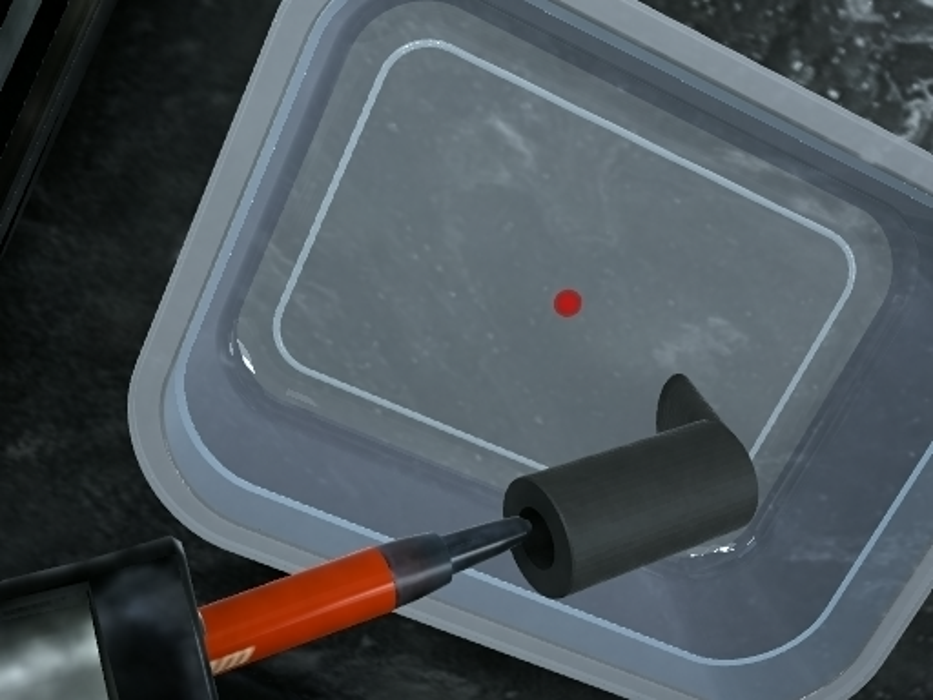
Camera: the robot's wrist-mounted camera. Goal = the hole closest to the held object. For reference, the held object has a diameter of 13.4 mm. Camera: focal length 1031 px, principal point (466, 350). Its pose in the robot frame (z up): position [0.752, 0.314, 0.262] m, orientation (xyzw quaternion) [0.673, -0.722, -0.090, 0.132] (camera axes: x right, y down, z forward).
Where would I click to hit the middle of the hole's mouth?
(535, 538)

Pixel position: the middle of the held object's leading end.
(529, 525)

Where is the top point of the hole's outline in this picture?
(524, 507)

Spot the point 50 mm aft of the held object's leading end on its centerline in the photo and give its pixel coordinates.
(317, 601)

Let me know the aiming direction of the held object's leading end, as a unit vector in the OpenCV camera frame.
[0.85, -0.22, 0.48]

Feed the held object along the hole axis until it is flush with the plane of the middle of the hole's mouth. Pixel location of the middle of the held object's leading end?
(538, 522)

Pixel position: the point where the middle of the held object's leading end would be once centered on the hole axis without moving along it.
(527, 541)

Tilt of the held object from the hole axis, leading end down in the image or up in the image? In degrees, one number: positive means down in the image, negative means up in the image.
-1

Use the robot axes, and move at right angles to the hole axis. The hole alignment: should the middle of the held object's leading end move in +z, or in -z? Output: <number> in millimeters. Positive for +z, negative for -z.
-1.1

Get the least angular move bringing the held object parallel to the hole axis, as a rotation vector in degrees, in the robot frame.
[-1, 0, 0]

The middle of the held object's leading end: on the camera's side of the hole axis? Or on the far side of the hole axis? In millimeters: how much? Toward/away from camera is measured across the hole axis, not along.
Camera's side, 3.5 mm

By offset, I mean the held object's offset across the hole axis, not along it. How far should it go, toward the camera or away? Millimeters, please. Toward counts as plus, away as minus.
-3.5 mm

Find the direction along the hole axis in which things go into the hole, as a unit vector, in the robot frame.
[0.00, -0.90, -0.44]

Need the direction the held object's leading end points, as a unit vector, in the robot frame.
[0.01, -0.89, -0.46]
